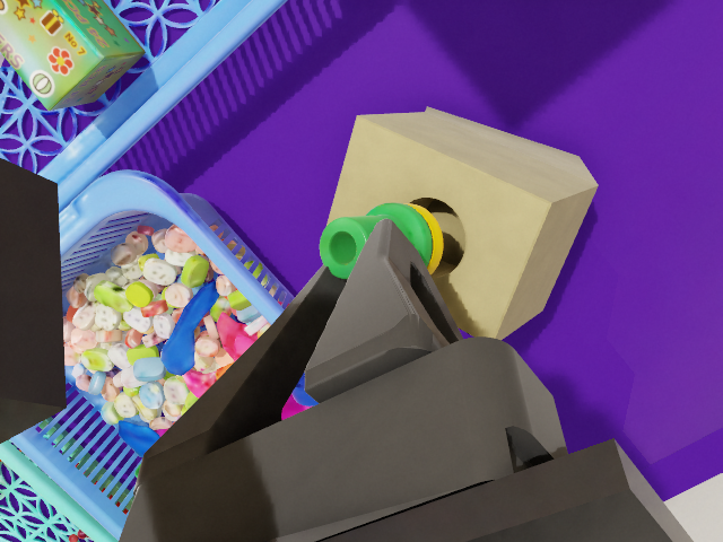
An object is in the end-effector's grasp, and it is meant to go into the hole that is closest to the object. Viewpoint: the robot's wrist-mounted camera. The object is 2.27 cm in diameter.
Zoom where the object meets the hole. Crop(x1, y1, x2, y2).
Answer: crop(330, 150, 540, 360)
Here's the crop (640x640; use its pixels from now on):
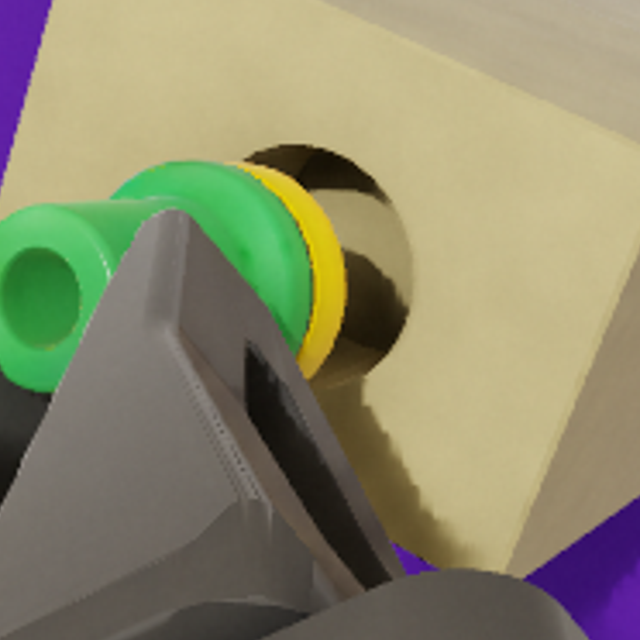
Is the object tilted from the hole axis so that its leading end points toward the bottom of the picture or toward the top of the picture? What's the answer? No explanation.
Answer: down
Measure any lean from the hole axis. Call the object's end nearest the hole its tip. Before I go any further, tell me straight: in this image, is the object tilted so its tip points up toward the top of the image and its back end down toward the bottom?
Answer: No
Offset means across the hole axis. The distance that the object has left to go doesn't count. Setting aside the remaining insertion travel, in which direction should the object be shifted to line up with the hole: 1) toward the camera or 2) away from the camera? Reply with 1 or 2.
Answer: 2
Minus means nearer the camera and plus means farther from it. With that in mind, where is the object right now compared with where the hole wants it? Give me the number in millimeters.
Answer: -2.7 mm
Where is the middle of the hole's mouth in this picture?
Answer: (300, 268)
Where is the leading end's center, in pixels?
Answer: (240, 284)
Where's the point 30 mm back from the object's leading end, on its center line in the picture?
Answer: (48, 298)
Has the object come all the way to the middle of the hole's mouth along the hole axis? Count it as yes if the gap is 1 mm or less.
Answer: no
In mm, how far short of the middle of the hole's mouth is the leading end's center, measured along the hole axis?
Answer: 15.8 mm
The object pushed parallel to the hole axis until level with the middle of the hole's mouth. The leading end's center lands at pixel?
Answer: (322, 256)
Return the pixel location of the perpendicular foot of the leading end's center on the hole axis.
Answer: (218, 296)
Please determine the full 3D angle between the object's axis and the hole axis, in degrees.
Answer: 7.9°
